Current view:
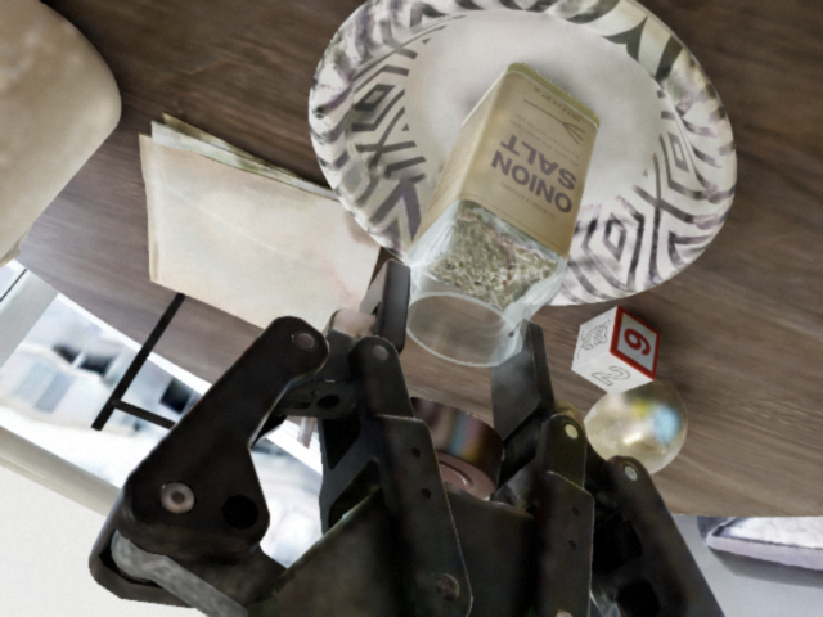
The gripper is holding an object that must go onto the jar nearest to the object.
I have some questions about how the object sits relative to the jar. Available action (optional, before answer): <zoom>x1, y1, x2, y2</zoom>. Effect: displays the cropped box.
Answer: <zoom>280, 150, 620, 490</zoom>
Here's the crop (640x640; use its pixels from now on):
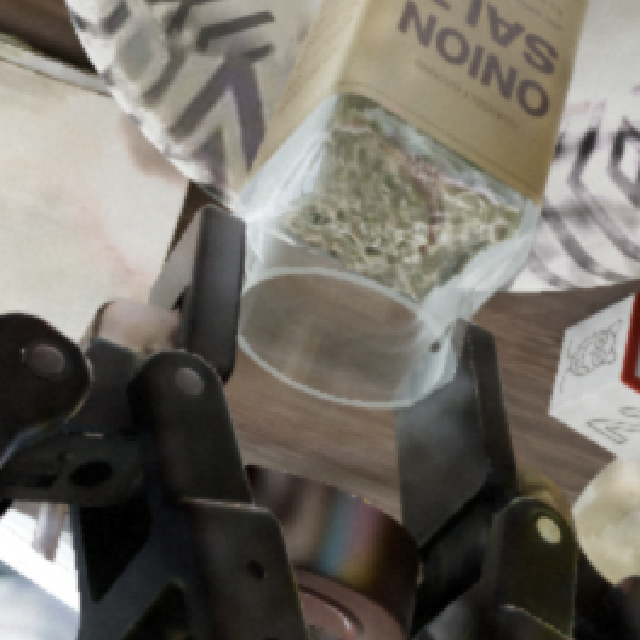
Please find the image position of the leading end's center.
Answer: (273, 529)
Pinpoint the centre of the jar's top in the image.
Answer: (337, 341)
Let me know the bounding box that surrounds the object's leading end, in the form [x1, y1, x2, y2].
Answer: [131, 460, 420, 588]
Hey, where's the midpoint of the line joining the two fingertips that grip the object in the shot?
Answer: (320, 300)
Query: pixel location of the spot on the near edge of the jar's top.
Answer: (360, 275)
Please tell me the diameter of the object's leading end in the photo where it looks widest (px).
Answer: 298
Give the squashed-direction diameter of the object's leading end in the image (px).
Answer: 108
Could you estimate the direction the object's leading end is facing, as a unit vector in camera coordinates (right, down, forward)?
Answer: [0.23, -0.82, 0.52]
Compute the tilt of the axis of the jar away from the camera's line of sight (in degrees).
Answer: 57.8
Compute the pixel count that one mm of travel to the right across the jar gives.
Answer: 6.2
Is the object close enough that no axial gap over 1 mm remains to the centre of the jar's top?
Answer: No
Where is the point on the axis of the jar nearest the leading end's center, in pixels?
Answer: (277, 523)
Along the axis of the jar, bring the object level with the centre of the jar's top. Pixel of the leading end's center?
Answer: (333, 349)
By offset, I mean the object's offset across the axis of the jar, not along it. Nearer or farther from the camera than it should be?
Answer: farther
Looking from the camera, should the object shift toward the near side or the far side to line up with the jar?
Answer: Near side
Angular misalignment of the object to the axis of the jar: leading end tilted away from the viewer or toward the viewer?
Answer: Toward
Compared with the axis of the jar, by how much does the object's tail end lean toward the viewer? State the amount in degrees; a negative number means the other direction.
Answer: -2.0
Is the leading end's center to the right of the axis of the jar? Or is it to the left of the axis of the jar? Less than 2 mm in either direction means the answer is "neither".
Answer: neither
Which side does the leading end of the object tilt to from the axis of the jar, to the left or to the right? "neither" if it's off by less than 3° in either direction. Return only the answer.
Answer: Left
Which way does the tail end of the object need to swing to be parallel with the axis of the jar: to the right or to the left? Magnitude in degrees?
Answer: 4.7° left
